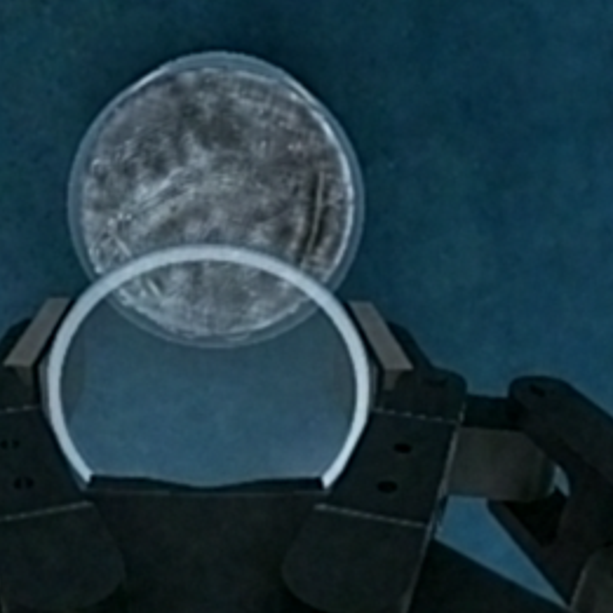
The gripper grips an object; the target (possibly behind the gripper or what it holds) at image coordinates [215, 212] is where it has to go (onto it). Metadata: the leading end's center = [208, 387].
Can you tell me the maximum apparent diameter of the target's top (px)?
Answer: 300 px
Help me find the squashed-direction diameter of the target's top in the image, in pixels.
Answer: 287 px
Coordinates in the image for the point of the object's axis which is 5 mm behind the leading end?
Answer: [208, 398]
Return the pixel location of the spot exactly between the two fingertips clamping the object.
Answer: [209, 346]
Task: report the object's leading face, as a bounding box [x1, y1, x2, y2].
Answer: [54, 237, 362, 512]
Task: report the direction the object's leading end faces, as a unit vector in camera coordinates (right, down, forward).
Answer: [-0.03, -0.11, 0.99]
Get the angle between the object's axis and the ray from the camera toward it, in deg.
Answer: 25.1°
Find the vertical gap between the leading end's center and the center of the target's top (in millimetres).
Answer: 11 mm
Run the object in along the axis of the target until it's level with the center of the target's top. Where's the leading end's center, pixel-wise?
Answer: [209, 360]
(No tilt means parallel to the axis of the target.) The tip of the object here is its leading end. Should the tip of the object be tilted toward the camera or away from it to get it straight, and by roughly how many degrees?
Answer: Toward the camera, 4.6°
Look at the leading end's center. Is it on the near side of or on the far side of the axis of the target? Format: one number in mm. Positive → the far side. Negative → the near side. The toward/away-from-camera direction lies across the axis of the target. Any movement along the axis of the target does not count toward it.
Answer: 32
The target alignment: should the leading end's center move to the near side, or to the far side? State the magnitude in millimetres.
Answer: near side, 32 mm
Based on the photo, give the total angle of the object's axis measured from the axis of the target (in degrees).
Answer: 4.6°
